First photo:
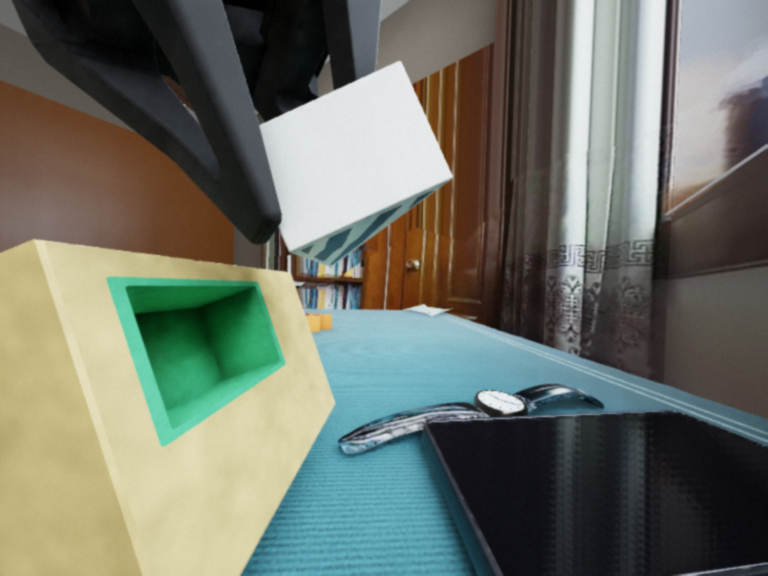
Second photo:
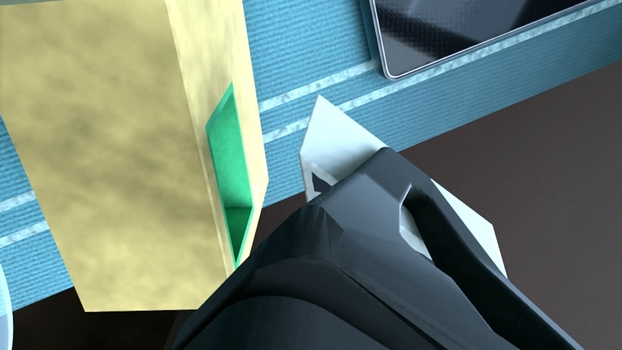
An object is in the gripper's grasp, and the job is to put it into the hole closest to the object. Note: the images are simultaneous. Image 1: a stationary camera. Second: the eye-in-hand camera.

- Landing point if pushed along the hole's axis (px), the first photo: (217, 249)
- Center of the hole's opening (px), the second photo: (234, 175)
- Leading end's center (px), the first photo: (296, 219)
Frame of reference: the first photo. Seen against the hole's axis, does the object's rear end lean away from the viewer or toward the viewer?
Away
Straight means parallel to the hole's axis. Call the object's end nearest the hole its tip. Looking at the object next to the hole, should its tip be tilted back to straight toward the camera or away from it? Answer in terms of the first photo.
Its tip should be tilted back away from the camera.
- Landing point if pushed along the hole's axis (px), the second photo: (206, 204)
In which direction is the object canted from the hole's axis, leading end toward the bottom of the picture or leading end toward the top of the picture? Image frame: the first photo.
Down
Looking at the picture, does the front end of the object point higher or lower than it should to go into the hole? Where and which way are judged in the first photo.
lower
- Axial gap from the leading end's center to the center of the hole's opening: 27.3 mm
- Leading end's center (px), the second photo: (321, 199)
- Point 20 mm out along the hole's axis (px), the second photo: (302, 172)
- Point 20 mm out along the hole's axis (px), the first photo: (291, 312)
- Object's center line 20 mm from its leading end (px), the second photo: (409, 195)
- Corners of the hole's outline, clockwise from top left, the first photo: (124, 285), (255, 286), (281, 361), (172, 430)
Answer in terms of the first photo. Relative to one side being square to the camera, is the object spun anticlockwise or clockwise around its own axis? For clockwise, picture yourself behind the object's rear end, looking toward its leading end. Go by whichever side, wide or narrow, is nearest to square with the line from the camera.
Clockwise
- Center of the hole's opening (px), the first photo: (227, 335)
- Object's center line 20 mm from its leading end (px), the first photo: (354, 193)
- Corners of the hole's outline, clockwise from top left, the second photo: (232, 90), (252, 206), (235, 264), (208, 132)
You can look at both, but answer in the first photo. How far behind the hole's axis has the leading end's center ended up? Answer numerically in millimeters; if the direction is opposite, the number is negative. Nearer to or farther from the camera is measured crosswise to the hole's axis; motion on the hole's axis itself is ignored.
14.0
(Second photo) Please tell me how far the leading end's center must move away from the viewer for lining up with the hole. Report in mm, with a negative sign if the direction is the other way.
27.2
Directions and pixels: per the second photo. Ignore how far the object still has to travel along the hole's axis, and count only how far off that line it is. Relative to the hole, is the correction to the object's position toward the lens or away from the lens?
Away from the lens
